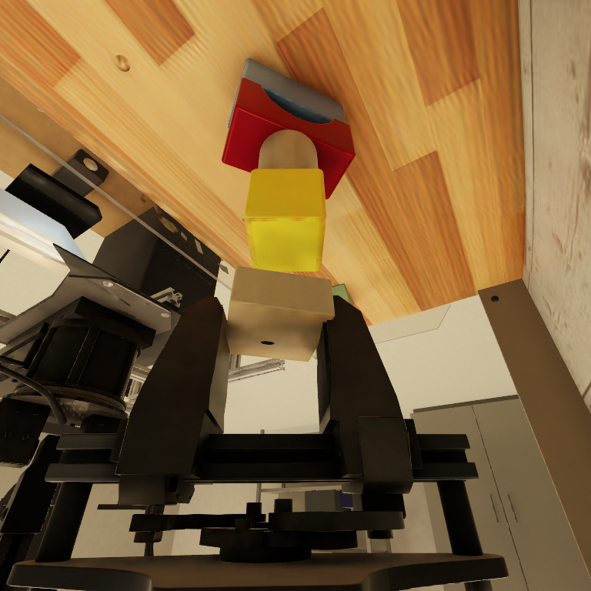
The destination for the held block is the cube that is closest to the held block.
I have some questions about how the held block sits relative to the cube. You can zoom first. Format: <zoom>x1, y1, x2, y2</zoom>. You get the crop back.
<zoom>190, 170, 380, 360</zoom>
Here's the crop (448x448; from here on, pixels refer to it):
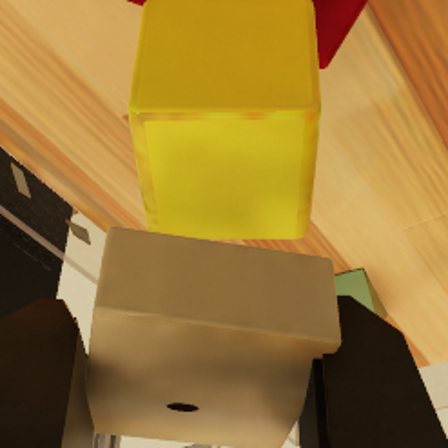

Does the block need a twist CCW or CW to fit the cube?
It needs a 13° twist CCW.

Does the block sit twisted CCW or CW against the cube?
It sits twisted 13° CW.

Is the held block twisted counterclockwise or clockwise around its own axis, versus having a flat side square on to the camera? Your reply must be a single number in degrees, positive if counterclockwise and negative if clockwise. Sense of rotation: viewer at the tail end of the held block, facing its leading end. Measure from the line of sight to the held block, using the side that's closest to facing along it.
-9

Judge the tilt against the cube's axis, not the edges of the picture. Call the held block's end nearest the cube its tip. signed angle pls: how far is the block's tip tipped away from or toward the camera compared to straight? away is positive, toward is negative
+3°

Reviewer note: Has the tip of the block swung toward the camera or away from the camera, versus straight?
The tip has swung 3° away from the camera.

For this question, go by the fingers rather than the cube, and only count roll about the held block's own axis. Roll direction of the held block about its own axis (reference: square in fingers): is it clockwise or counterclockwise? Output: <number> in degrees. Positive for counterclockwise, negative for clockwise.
-11

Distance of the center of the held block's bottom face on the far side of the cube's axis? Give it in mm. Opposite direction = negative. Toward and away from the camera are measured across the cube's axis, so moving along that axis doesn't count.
-0.2
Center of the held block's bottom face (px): (203, 307)
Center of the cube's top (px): (226, 186)
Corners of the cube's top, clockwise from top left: (128, 114), (320, 117), (305, 244), (148, 242)
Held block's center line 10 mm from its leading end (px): (201, 366)
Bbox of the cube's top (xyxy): [128, 114, 320, 244]
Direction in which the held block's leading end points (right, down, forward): [-0.01, -0.79, 0.62]

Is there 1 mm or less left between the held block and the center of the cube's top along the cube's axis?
No
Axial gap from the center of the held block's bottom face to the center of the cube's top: 24.0 mm
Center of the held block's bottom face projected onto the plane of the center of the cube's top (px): (209, 184)
